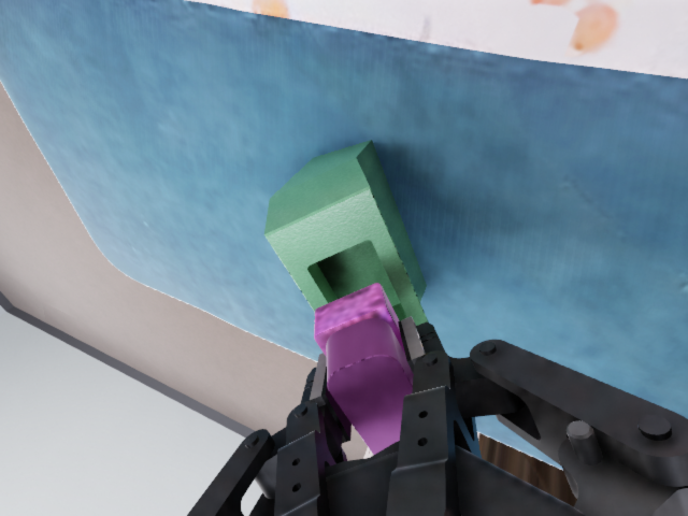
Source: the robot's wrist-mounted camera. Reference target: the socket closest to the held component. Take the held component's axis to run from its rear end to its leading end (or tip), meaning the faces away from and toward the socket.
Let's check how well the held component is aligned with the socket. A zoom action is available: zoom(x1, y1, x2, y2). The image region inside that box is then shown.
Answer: zoom(180, 190, 460, 470)
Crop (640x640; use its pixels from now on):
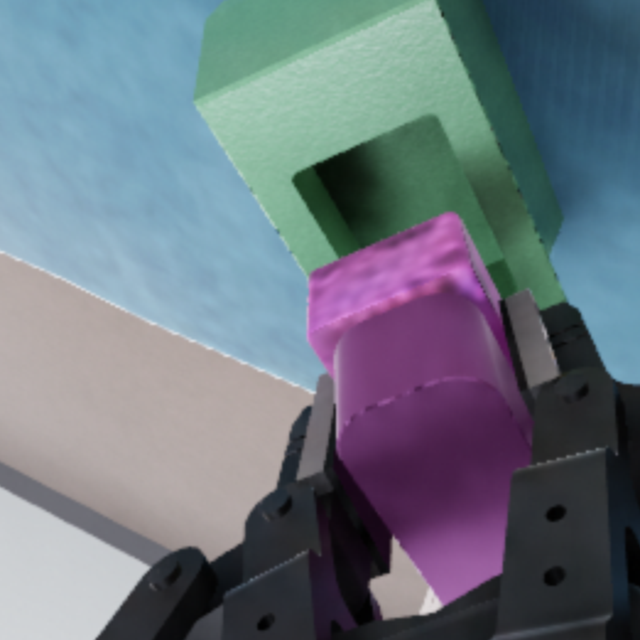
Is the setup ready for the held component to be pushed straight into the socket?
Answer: Not yet. Swing the held component's rear end 2° right and 5° away from the camera, pivoting on its leading end. Shift the held component 6 mm toward the camera. Then slide it straight in.
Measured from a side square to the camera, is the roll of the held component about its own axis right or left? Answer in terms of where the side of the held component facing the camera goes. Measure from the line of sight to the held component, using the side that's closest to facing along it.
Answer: left
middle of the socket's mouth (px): (419, 251)
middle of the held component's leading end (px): (443, 355)
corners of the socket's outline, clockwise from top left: (288, 175), (434, 110), (532, 316), (405, 368)
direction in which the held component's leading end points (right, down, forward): [-0.05, -0.46, 0.89]
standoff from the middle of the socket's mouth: 28 mm
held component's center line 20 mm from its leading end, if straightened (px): (462, 430)
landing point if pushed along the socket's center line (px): (423, 272)
